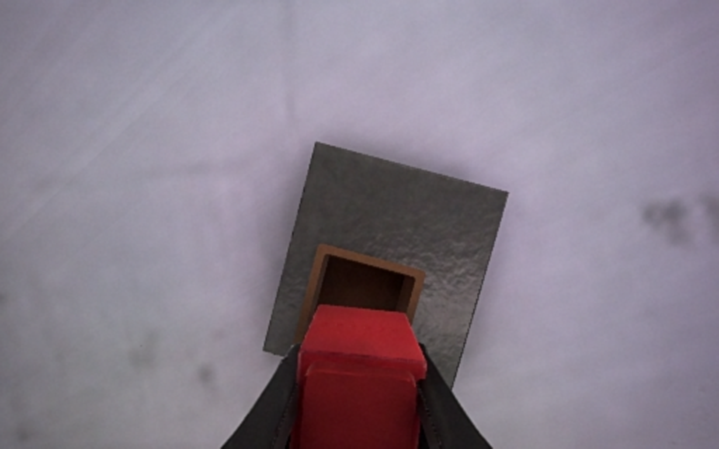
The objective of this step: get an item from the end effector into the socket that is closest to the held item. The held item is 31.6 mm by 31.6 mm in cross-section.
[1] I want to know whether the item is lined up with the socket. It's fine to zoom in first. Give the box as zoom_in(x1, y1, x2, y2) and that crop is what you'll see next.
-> zoom_in(230, 159, 520, 449)
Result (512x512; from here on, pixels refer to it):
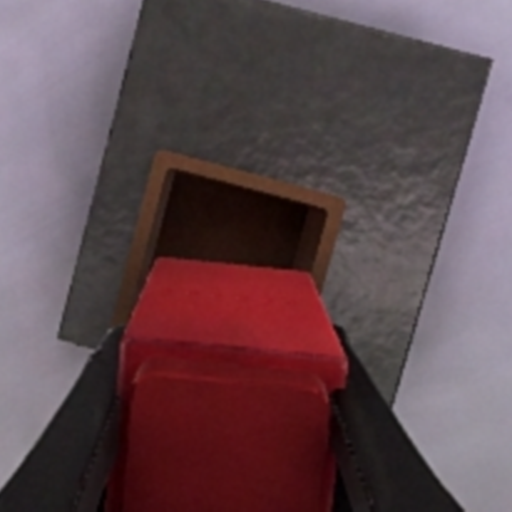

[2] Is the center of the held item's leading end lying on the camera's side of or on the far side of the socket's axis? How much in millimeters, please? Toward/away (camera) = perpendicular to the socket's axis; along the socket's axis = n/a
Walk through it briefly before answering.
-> Leading end at [225, 340], socket at [226, 267]
Gap along the axis ≈ 6.0 mm
Pushed straight in, it lands at [226, 328]
Its miss has a component of 60.9 px away from the camera
Scale that way ≈ 4.61 px/mm
Offset = 60.9 / 4.61 = 13.2 mm
Answer: Far side, 13.2 mm

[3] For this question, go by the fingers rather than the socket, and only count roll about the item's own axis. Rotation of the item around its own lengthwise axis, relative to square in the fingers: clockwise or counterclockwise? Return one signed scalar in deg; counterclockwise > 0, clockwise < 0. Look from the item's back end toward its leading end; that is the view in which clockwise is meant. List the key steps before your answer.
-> Across its leading end, its midline runs from [147, 332] to [303, 348]
Square in the fingers, that would run from [147, 341] to [303, 340]
So it's rolled about 6° clockwise
Answer: -6

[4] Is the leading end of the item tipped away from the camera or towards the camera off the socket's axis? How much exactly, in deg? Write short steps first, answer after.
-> If it were straight, the item would be seen about 24° from end-on
It's seen about 24° from end-on
Its back end leans 24 - 24 = 0°
Answer: 0°

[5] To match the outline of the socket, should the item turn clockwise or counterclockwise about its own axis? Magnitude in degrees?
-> Clockwise, 9°

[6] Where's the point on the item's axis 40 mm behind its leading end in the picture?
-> [223, 474]

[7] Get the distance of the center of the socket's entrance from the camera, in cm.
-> 12.5 cm

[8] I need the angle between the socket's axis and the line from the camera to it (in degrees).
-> 18°

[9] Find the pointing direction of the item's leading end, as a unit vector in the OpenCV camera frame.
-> [0.00, -0.05, 1.00]

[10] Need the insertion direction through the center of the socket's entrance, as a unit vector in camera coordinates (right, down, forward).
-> [0.02, -0.05, 1.00]

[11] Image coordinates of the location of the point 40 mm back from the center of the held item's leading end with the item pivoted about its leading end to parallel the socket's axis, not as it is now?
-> [217, 474]

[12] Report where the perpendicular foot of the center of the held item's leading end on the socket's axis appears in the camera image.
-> [226, 276]
